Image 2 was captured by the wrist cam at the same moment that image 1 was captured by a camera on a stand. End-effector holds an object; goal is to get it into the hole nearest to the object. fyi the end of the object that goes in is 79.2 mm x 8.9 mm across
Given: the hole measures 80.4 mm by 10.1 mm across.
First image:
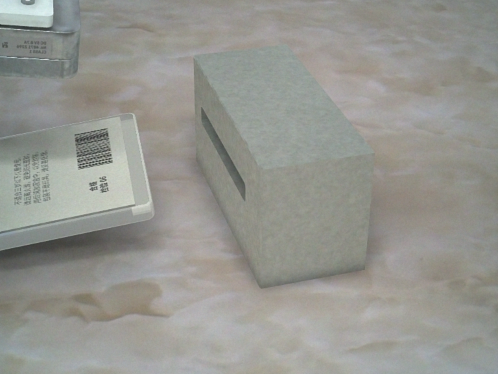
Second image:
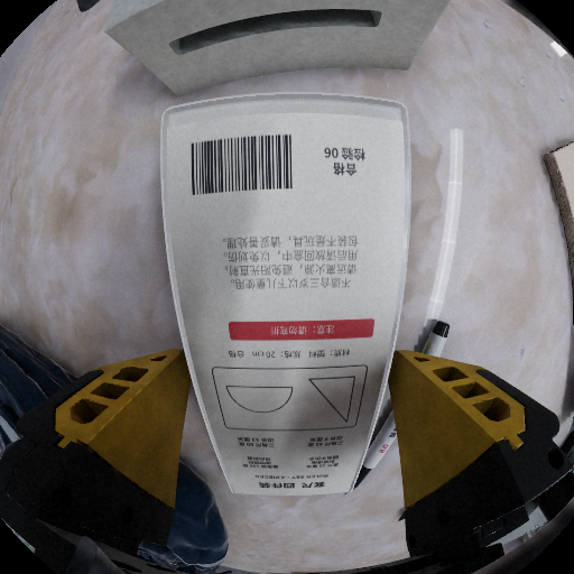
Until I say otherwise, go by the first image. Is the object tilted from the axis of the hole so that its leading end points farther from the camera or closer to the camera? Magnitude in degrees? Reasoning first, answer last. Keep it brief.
If it were straight, the object would be seen about 81° from end-on
It's seen about 91° from end-on
Its rear end leans 91 - 81 = 10° farther from the camera, so its leading end points closer to the camera
Answer: closer, 10 deg

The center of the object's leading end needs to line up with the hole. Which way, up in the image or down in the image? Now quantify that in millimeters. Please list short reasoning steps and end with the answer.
Leading end at (145, 161), hole at (221, 151)
Gap along the axis ≈ 37.8 mm
Pushed straight in, it lands at (221, 150)
Its miss has a component of 0.7 px up in the image
Scale that way ≈ 2.06 px/mm
Offset = 0.7 / 2.06 = 0.3 mm
Answer: down, 0.3 mm

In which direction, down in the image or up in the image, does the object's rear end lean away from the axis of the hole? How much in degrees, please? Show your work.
Leading end at (145, 161)
50 mm back along its center line: (41, 182)
If it were straight, that would be at (39, 176)
The difference has a component of 5.7 px down in the image
At about 2.14 px/mm, that's 5.7 / 2.14 = 2.7 mm
Its rear end leans asin(2.7 / 50) = 3° that way, so its leading end points up in the image
Answer: down, 3 deg

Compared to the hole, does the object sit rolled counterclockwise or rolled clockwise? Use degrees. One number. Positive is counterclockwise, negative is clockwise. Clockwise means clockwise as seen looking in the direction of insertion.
-4
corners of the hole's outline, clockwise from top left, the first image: (201, 105), (245, 184), (245, 203), (201, 122)
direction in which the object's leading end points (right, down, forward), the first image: [0.98, -0.20, 0.09]
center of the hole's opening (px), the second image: (273, 22)
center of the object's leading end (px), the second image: (284, 95)
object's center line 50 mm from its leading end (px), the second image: (287, 248)
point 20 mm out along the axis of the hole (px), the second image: (279, 56)
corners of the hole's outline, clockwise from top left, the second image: (166, 43), (382, 11), (377, 27), (178, 56)
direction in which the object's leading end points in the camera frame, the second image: [-0.02, -0.95, -0.32]
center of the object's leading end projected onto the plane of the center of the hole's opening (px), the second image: (273, 22)
